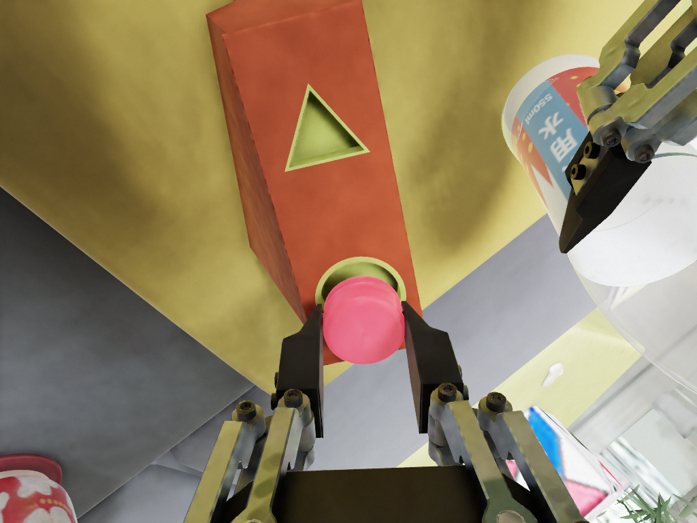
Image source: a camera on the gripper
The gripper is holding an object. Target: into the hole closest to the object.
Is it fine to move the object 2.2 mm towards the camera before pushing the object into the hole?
Not yet. That move goes the wrong way. Swing the object's tail end 4° towards the camera, pivoting on its leading end. Shift the object 2.2 mm away from the camera. Then guide it straight in.
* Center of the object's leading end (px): [362, 309]
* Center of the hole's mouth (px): [360, 298]
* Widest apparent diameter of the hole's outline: 80 px
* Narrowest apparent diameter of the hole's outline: 71 px
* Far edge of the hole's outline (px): [364, 332]
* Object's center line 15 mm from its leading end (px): [364, 330]
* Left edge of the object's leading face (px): [324, 313]
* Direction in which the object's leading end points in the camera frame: [-0.03, -0.46, 0.89]
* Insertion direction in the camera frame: [-0.03, -0.40, 0.92]
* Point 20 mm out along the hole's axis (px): [363, 321]
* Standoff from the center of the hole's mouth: 13.6 mm
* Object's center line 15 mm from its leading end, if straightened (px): [364, 327]
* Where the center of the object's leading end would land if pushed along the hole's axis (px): [360, 294]
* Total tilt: 4°
